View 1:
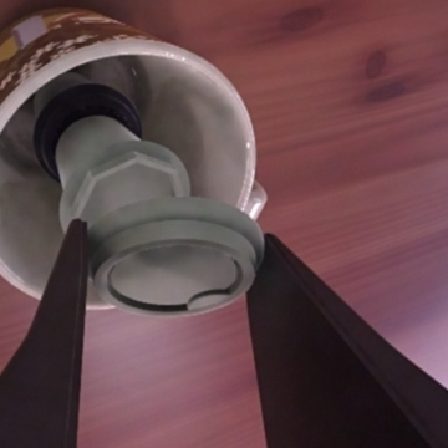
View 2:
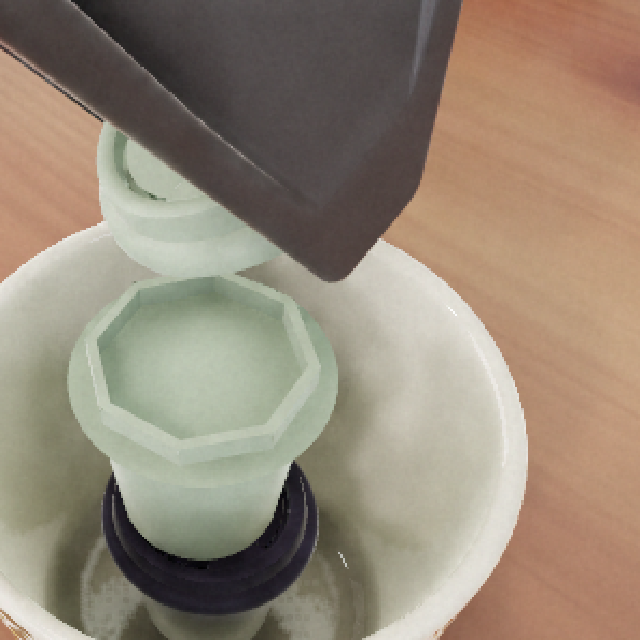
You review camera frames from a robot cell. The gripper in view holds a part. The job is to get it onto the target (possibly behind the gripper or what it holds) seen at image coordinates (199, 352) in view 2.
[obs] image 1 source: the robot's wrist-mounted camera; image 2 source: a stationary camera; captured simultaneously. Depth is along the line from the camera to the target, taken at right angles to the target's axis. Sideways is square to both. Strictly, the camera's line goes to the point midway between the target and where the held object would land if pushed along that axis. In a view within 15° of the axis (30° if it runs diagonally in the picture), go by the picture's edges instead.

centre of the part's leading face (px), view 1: [172, 250]
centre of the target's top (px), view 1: [133, 212]
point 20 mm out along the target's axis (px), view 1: [161, 256]
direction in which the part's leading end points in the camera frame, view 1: [-0.04, -0.77, 0.64]
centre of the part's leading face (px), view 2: [249, 139]
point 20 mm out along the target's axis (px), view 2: [198, 248]
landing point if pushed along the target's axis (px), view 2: [240, 311]
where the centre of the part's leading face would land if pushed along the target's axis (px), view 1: [126, 183]
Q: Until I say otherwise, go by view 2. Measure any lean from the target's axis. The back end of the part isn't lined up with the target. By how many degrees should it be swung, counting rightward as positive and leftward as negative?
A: +29°
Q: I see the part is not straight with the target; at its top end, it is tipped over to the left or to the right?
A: It is tipped to the left.
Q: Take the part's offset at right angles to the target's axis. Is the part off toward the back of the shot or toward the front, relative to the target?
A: Toward the back
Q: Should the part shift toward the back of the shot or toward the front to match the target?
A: Toward the front
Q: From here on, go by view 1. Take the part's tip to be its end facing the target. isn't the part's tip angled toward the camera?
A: yes
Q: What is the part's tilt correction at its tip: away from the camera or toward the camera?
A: The tip needs 14° away from the camera.
